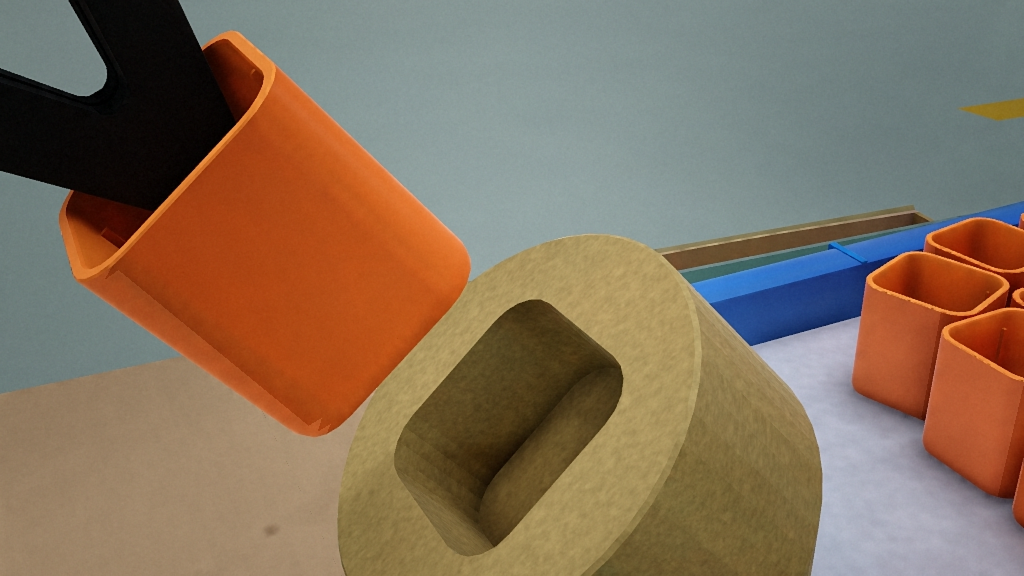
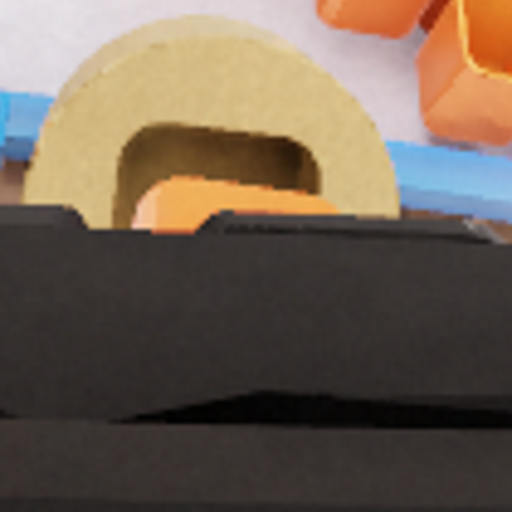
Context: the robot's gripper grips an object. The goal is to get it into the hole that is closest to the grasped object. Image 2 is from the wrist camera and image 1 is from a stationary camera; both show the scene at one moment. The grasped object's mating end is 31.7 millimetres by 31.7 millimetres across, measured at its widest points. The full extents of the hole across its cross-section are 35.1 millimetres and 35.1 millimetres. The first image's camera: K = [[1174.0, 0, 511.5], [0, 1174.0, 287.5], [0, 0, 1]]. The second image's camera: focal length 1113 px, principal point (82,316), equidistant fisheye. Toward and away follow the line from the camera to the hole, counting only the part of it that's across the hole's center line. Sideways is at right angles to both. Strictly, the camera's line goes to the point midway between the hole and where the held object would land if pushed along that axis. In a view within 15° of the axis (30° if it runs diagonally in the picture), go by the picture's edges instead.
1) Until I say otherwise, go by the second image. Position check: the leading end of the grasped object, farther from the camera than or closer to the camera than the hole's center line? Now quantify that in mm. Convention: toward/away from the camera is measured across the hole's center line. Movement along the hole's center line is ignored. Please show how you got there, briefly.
The second image: leading end at (232,286), hole at (212,228)
The first image: leading end at (364,315), hole at (501,419)
Let g be the gap along the axis, d the offset away from the second image's camera, and s the offset to the right in the second image
s ≈ 0.4 mm
In the second image it looks 9.0 mm out along the axis: 0.3 g + 0.96 d = 9.0
In the first image it looks 22.4 mm out along the axis: 0.78 g - 0.19 d - 0.59 s = 22.4
Solving: g = 29.1 mm, d = 0.3 mm
Answer: farther, 0.3 mm

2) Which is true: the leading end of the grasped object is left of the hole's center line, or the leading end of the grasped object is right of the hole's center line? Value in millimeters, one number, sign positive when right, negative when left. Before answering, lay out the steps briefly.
Leading end at (232,286), hole at (212,228)
Gap along the axis ≈ 29.1 mm
Pushed straight in, it lands at (215,229)
Its miss has a component of 2.6 px right
Scale that way ≈ 5.78 px/mm
Offset = 2.6 / 5.78 = 0.4 mm
Answer: 0.4

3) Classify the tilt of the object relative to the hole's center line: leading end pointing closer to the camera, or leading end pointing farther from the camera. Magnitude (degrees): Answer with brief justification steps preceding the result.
If it were straight, the object would be seen about 20° from end-on
It's seen about 19° from end-on
Its rear end leans 20 - 19 = 1° closer to the camera, so its leading end points farther from the camera
Answer: farther, 1 degree

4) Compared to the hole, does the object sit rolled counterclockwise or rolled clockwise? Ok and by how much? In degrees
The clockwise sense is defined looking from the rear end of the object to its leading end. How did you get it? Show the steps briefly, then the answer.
Across its leading end, its midline runs from (128,272) to (333,299)
Matched to the hole, that would run from (127,274) to (334,298)
So it's rolled about 1° clockwise
Answer: clockwise, 1 degree
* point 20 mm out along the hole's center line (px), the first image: (410,348)
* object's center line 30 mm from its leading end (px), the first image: (191,173)
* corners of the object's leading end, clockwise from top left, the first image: (405,193), (492,271), (316,461), (256,353)
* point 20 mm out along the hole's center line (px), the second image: (223,264)
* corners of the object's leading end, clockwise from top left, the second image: (142,169), (353,199), (314,394), (114,369)
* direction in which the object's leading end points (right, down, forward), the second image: [0.05, -0.34, 0.94]
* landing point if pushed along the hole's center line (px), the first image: (501,422)

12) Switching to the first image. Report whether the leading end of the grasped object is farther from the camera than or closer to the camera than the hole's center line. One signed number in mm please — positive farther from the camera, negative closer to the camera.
-0.6

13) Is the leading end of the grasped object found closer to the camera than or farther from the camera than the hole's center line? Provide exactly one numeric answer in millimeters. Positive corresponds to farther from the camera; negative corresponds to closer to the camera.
-0.6
